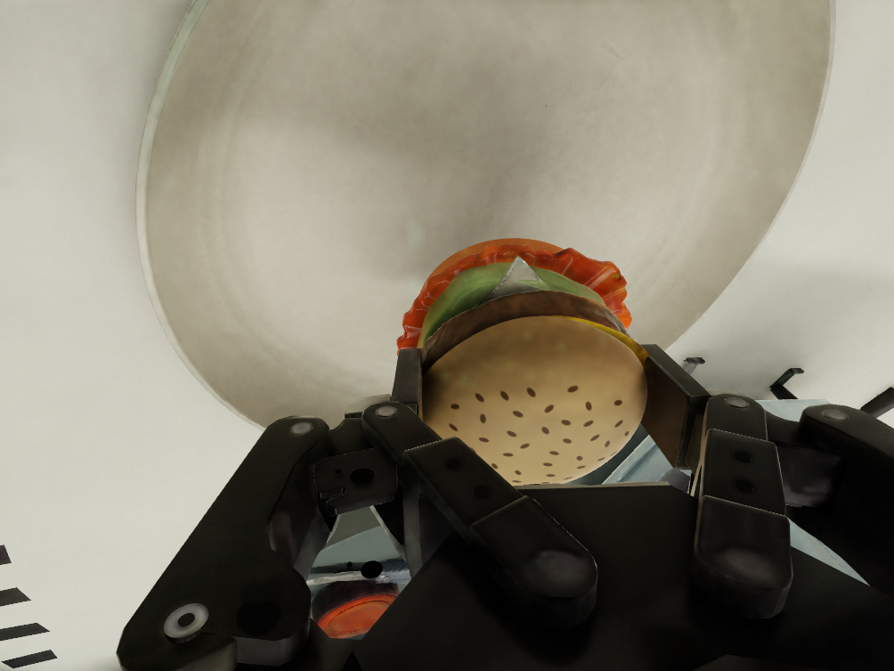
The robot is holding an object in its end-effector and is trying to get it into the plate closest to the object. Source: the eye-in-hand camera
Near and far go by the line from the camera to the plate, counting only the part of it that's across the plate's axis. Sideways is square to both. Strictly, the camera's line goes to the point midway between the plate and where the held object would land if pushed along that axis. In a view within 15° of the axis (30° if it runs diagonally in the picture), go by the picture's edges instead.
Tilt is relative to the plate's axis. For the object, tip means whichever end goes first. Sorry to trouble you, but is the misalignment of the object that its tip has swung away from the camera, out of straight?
Yes

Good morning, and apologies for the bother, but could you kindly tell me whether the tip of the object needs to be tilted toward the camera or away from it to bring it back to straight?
Toward

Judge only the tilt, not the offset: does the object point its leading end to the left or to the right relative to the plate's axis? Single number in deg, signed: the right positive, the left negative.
+13

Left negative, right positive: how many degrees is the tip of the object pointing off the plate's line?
13°

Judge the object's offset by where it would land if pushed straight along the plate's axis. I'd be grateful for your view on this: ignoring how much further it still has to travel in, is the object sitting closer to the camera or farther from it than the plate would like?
farther

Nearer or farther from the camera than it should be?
farther

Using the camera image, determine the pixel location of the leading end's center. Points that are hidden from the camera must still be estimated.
(508, 315)

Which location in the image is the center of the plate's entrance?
(519, 263)

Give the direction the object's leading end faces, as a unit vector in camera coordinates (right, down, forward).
[-0.02, -0.67, 0.74]

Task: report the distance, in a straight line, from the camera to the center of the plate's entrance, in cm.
19.5 cm

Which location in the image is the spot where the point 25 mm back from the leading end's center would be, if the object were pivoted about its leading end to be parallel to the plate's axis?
(538, 362)

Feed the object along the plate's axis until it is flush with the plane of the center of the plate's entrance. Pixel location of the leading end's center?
(495, 294)

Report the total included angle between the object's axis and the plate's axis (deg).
17
